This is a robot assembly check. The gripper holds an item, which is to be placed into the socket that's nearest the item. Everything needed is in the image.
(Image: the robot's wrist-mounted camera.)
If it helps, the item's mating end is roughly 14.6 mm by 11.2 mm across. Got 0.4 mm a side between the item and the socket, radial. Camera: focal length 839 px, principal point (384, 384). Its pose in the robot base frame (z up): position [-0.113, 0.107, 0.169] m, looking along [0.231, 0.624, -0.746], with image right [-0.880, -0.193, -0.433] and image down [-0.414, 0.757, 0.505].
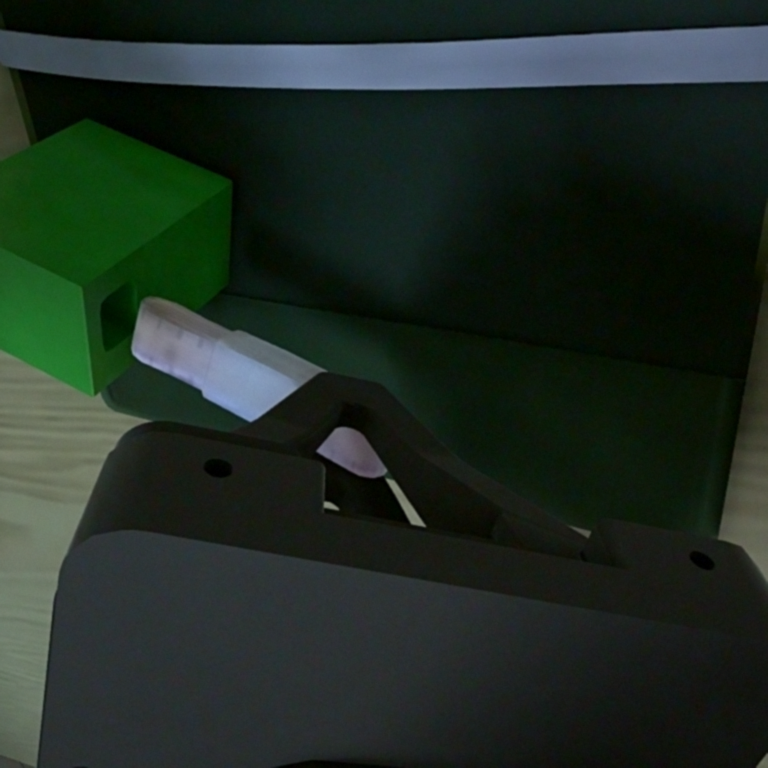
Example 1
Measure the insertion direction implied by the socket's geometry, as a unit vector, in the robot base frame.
[1.00, 0.00, 0.00]

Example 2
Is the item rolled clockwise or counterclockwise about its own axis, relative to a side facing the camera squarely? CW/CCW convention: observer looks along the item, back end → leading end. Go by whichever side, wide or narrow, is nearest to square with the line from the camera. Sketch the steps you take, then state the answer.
Across its leading end, its midline runs from (135, 348) to (146, 296)
Square to the camera, that would run from (127, 349) to (154, 296)
So it's rolled about 29° counterclockwise
Answer: Counterclockwise

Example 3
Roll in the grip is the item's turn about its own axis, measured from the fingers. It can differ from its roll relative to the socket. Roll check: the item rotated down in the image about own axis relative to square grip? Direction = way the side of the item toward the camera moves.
No

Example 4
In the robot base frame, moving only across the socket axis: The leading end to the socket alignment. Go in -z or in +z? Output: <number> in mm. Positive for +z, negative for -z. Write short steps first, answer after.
Move down in the image ≈ 0.6 mm, along [0.00, 0.72, 0.69]
Move away from the camera ≈ 0.0 mm, along [0.00, 0.69, -0.72]
z: 0.6 × 0.69 + 0.0 × -0.72 = 0.4 mm
Answer: 0.4

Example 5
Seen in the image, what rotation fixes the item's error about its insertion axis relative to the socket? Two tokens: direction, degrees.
anticlockwise 19

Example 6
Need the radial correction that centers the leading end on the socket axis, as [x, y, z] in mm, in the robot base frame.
[0.0, 0.4, 0.4]

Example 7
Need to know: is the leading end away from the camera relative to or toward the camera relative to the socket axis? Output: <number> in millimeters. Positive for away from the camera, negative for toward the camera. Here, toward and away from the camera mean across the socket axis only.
0.0

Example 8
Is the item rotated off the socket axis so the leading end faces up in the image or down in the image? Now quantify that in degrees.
0°

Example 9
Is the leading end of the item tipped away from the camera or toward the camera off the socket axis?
Toward

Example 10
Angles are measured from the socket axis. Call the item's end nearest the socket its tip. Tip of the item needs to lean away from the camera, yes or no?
Yes
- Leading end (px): (140, 323)
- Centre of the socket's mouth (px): (119, 315)
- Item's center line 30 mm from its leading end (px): (257, 380)
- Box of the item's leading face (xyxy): [125, 293, 156, 353]
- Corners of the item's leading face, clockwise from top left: (136, 300), (156, 293), (145, 344), (125, 353)
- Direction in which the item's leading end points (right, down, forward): [-0.89, -0.42, 0.19]
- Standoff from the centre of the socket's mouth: 5.4 mm
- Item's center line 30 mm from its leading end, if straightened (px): (255, 379)
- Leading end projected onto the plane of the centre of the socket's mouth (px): (121, 313)
